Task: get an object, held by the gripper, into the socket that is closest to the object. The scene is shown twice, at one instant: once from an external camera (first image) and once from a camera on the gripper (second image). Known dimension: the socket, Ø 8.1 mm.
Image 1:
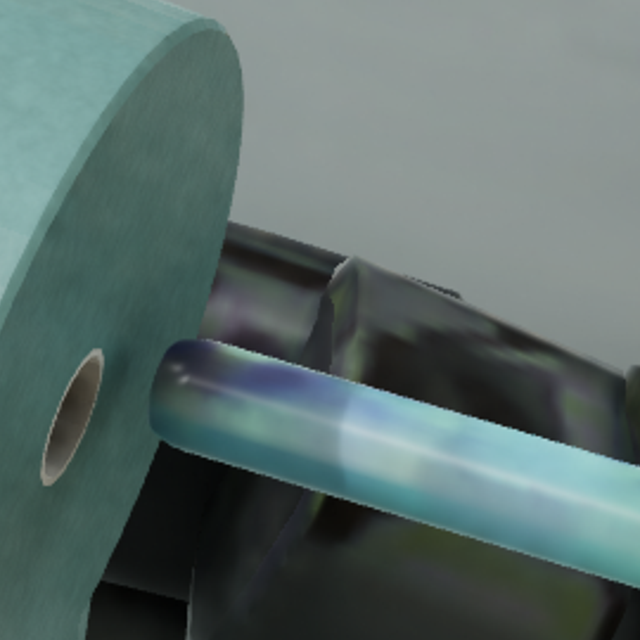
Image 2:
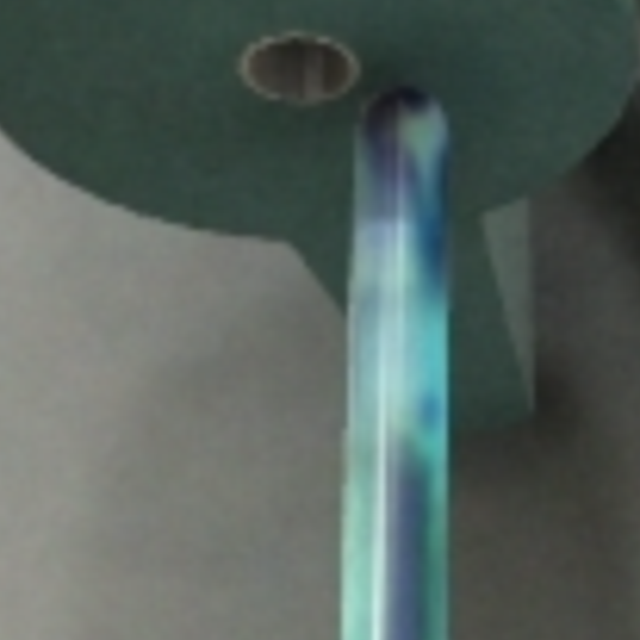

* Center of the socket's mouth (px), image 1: (72, 417)
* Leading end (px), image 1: (163, 385)
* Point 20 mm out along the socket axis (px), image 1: (367, 533)
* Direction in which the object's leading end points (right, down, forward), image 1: [-0.91, -0.27, 0.32]
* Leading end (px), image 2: (402, 110)
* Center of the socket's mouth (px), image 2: (299, 69)
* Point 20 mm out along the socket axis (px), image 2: (296, 295)
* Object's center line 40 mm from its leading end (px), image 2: (395, 556)
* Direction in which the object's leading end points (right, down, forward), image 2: [-0.02, -0.86, 0.51]
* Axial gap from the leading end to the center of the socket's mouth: 3.1 mm
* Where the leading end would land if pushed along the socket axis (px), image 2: (402, 76)
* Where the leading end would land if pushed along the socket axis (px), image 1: (119, 367)
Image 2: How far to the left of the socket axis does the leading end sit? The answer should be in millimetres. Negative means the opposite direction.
-7.9
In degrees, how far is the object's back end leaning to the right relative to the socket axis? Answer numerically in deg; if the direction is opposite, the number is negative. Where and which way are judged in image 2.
-0.9
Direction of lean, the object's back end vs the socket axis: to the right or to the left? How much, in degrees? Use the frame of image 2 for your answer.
Left, 0.9°
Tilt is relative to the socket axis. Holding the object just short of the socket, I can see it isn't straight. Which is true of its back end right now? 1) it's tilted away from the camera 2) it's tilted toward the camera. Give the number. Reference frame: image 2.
2
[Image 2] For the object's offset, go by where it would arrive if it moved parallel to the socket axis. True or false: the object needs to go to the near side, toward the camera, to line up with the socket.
True
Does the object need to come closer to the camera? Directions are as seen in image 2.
Yes.
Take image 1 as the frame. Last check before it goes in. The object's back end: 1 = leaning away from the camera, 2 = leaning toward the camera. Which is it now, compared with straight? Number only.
2
